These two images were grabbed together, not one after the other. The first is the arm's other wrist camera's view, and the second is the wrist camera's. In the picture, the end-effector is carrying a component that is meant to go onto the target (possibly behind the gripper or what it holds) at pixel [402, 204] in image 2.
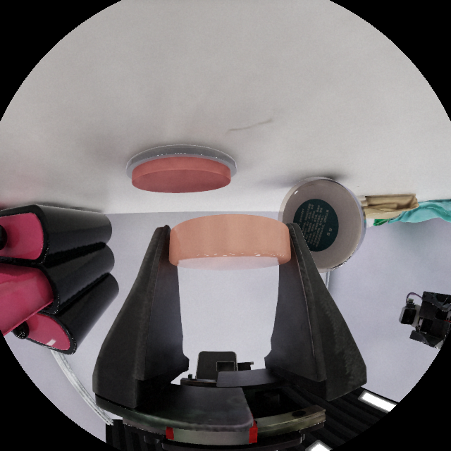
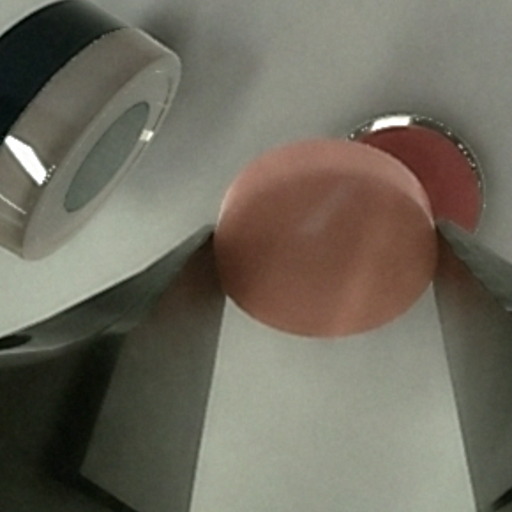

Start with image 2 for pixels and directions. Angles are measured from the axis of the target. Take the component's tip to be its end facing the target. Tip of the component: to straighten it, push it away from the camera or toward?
Away
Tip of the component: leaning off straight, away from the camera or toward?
Toward
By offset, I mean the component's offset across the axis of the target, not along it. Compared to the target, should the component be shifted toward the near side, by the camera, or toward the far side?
Toward the far side, 3 mm.
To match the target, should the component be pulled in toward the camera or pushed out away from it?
Pushed out
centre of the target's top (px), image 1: (181, 184)
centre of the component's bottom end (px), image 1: (229, 237)
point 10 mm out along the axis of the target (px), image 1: (181, 205)
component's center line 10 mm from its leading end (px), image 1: (230, 257)
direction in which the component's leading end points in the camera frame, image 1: [-0.01, -0.94, 0.34]
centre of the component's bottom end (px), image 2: (326, 229)
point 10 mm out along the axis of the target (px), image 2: (405, 213)
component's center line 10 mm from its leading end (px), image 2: (326, 254)
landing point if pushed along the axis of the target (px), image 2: (329, 202)
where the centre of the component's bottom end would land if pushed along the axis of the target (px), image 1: (227, 183)
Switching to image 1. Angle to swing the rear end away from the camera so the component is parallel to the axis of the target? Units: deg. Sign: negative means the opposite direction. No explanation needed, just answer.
21
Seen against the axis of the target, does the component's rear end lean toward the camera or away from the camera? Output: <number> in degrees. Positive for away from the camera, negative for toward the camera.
-21
